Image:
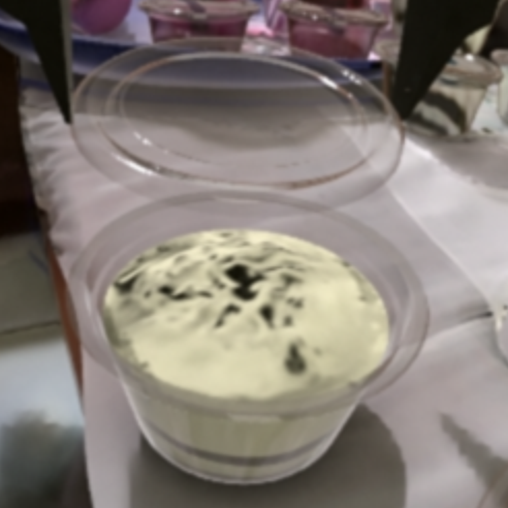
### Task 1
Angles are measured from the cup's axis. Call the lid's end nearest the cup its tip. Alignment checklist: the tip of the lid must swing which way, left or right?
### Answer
right

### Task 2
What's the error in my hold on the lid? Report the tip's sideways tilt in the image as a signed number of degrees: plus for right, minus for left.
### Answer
-2.1°

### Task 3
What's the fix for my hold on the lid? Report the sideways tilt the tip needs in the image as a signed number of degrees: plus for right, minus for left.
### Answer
2.1°

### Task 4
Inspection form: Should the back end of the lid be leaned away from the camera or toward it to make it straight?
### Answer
The back end should be leaned 8.6° away from the camera.

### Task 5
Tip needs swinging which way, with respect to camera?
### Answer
Toward the camera.

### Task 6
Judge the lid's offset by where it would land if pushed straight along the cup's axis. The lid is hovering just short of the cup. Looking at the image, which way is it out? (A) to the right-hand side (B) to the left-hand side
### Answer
B

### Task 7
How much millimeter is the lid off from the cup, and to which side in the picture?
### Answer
6 mm to the left

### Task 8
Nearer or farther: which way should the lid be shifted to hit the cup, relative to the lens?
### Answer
Nearer
